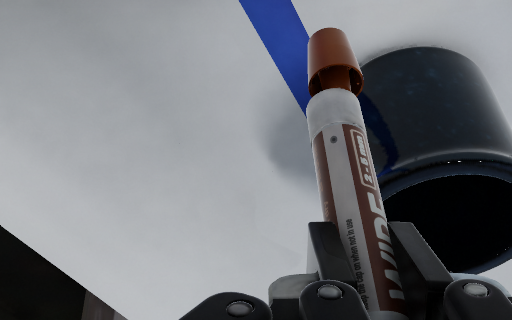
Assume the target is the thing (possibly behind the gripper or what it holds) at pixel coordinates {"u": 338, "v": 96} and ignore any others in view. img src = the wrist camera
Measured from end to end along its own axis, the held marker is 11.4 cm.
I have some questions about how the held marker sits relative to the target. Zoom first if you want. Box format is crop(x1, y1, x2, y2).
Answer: crop(280, 60, 400, 180)
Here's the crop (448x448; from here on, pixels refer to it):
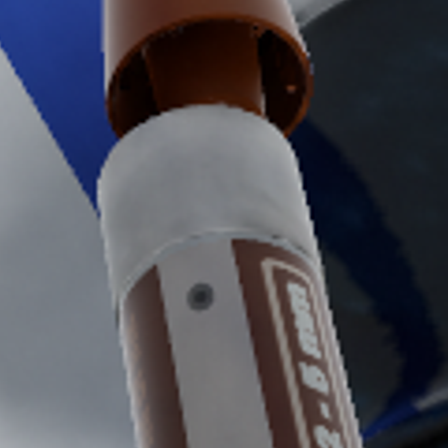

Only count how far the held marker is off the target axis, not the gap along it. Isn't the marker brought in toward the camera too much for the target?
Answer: No

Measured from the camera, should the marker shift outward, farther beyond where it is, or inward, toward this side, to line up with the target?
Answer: Inward

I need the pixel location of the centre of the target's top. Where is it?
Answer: (217, 137)

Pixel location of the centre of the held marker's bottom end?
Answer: (196, 181)

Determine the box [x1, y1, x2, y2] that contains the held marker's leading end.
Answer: [96, 103, 296, 254]

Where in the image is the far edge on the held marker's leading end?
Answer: (210, 251)

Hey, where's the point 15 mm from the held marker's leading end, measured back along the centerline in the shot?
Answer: (219, 297)

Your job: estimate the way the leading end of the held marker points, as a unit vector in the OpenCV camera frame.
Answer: [-0.04, -0.72, 0.70]

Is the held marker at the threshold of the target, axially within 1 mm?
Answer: Yes

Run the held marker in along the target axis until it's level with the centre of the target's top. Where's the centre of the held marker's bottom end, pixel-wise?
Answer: (195, 177)

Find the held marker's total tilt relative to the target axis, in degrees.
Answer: 2°
